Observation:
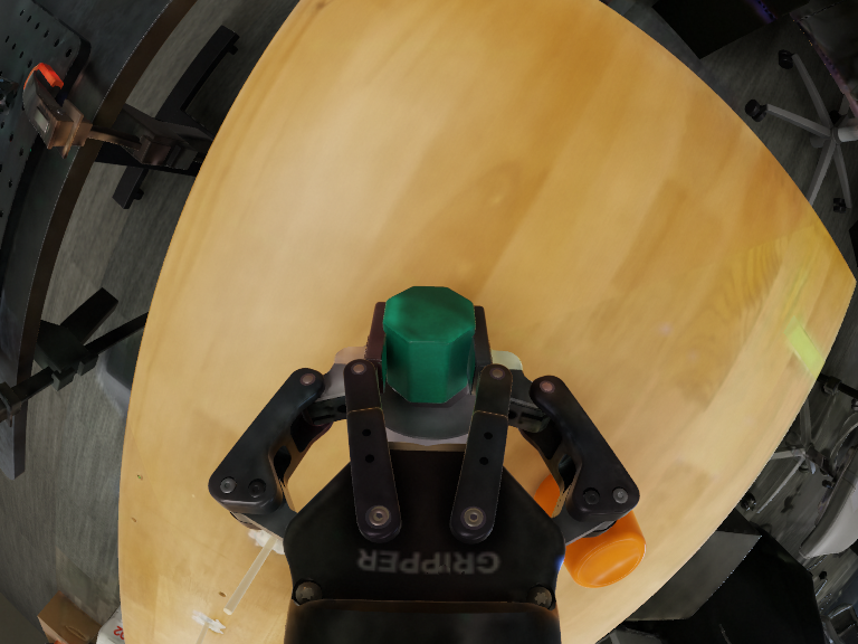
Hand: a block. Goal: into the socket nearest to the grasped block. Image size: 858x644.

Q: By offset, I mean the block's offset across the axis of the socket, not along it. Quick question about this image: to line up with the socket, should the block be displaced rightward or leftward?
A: It should be displaced rightward.

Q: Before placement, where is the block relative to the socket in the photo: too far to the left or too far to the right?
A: It's too far to the left.

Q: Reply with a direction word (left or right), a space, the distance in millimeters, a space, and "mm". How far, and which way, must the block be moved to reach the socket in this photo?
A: right 2.4 mm

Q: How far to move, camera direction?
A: 1.4 mm away from the camera.
